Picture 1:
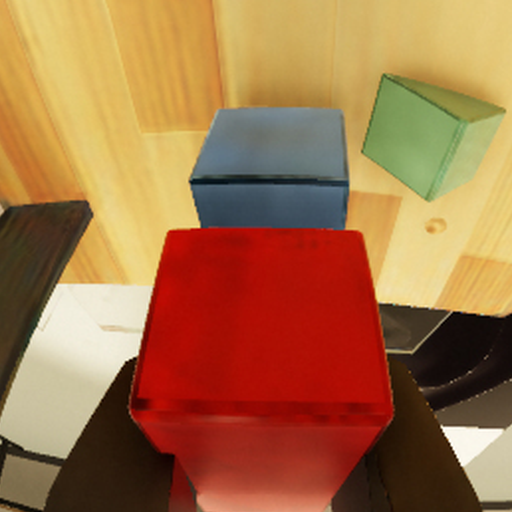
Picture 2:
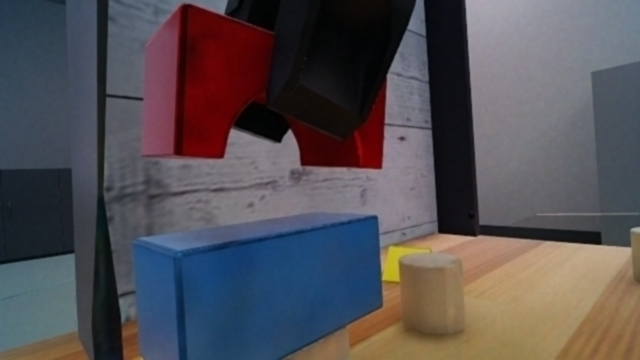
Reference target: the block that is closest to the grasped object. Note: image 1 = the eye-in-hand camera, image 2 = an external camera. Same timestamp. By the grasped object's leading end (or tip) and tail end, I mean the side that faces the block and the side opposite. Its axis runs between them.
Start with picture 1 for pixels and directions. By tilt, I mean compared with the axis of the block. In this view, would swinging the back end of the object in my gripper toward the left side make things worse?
No

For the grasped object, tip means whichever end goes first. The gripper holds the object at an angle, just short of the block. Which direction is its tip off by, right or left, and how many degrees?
Left, 5 degrees

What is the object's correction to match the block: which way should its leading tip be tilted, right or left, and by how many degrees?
Right, 5 degrees

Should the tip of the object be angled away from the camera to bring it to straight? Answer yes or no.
no

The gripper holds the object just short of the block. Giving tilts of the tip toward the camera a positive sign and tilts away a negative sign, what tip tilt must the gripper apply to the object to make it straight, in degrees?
+4°

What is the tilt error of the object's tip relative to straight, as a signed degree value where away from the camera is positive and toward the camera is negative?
+4°

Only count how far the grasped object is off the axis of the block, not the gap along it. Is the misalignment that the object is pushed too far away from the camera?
No

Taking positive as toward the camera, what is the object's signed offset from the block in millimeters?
+3 mm

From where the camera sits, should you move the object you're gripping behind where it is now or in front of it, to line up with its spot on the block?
Behind

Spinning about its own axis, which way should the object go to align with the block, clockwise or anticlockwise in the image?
It should go anticlockwise.
